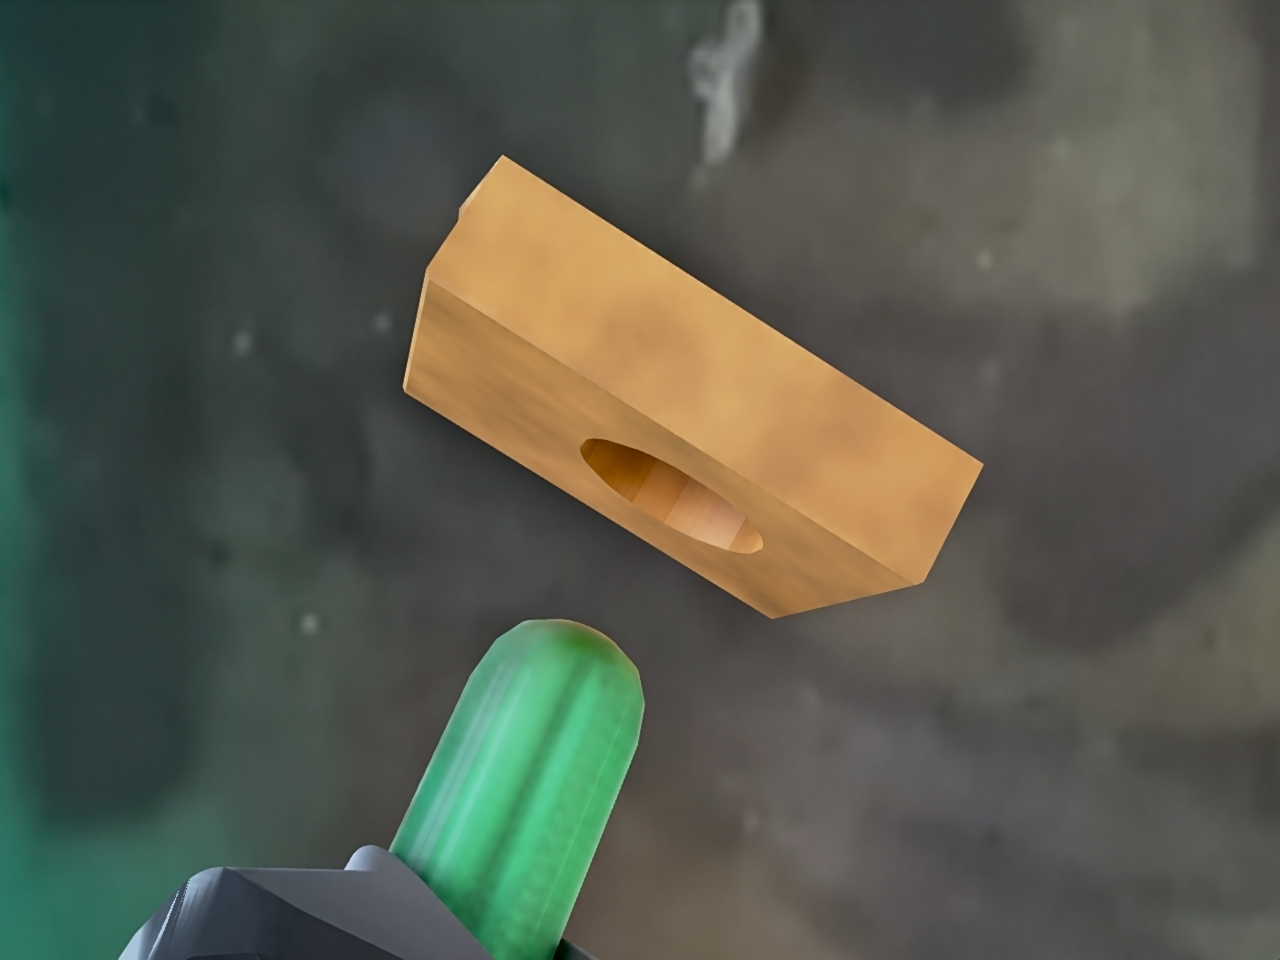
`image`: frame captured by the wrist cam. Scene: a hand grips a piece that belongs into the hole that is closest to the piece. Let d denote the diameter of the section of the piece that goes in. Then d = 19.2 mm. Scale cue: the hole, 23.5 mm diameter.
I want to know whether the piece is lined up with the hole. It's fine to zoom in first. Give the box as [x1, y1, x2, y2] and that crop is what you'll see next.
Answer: [270, 320, 890, 940]
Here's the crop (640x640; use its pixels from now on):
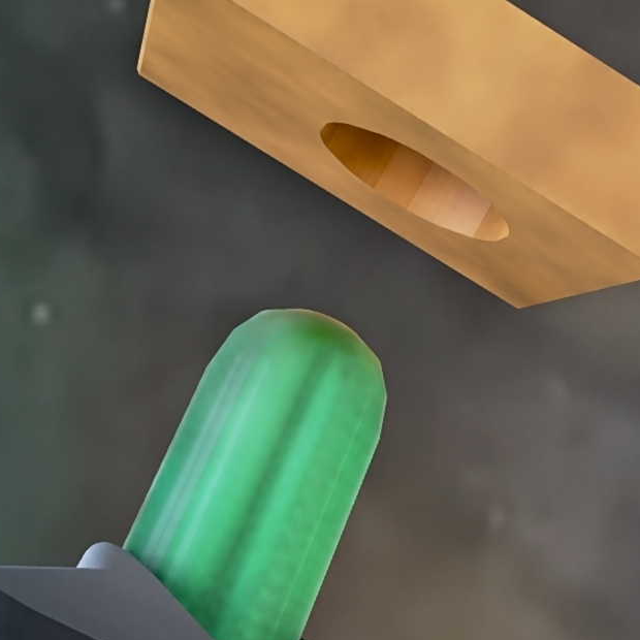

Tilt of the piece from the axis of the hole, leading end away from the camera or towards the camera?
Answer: Away

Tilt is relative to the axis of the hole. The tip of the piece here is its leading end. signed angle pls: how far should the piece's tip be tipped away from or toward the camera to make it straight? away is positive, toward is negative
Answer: -11°

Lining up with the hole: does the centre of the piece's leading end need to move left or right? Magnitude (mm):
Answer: 0.4 mm right

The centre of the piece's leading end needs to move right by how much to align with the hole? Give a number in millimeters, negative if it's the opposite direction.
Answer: 0.4

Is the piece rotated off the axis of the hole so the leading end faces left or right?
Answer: Left

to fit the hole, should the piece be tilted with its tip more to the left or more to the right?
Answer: right
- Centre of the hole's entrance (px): (412, 183)
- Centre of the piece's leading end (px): (326, 324)
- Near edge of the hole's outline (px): (428, 157)
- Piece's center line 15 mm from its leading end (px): (270, 452)
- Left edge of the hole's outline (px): (319, 129)
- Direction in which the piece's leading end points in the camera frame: [0.36, -0.83, 0.43]
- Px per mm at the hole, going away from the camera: 2.3
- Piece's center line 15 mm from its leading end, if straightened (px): (254, 448)
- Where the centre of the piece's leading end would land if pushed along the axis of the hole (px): (409, 181)
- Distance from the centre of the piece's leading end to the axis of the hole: 0.5 mm
